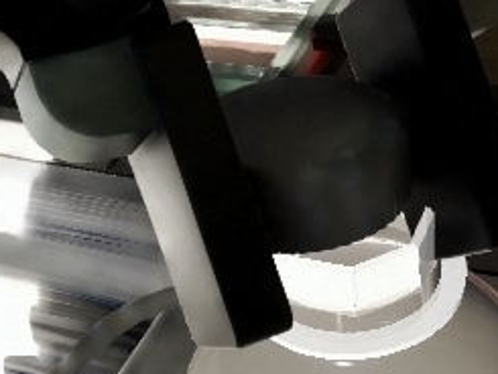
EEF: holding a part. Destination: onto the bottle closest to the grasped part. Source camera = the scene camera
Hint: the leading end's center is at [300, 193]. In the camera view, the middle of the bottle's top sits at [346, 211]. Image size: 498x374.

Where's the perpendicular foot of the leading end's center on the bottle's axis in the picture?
[344, 199]

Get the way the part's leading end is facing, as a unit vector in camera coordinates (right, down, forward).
[0.10, 0.85, 0.52]

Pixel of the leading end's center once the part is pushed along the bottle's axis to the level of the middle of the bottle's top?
[302, 205]

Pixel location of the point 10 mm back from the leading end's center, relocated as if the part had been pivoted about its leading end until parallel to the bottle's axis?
[292, 133]

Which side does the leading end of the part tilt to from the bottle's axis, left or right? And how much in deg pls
Left, 2°

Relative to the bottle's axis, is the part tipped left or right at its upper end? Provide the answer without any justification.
Right

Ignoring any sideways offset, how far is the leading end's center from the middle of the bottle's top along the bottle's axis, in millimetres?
2.0 mm

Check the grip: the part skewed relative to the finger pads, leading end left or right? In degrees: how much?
0°

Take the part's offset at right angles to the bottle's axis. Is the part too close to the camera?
No.

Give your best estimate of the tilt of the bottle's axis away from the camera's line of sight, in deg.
51°

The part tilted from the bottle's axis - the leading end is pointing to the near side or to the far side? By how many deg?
Near side, 7°
